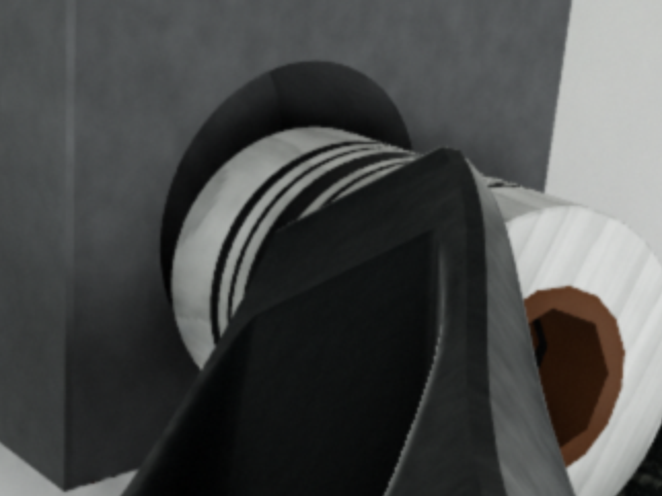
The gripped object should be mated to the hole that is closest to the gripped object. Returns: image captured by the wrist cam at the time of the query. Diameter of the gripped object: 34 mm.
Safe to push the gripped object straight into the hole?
Not yet. Swing the gripped object's rear end 12° farther from the camera, pivoting on its leading end. Move the gripped object 5.0 mm up in the image. Then push it straight in.
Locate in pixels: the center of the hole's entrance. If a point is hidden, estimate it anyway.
(297, 219)
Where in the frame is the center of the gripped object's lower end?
(306, 270)
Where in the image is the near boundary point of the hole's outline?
(180, 161)
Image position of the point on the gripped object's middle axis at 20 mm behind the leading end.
(397, 314)
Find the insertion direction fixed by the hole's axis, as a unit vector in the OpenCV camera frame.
[-0.74, -0.35, 0.58]
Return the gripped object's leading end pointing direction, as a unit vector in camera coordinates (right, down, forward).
[-0.62, -0.28, 0.74]
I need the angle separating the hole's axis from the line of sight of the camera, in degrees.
43
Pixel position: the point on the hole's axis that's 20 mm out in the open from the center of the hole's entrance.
(410, 272)
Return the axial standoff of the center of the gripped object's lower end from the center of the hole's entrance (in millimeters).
5.0
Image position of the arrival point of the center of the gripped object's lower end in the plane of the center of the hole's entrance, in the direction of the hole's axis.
(280, 257)
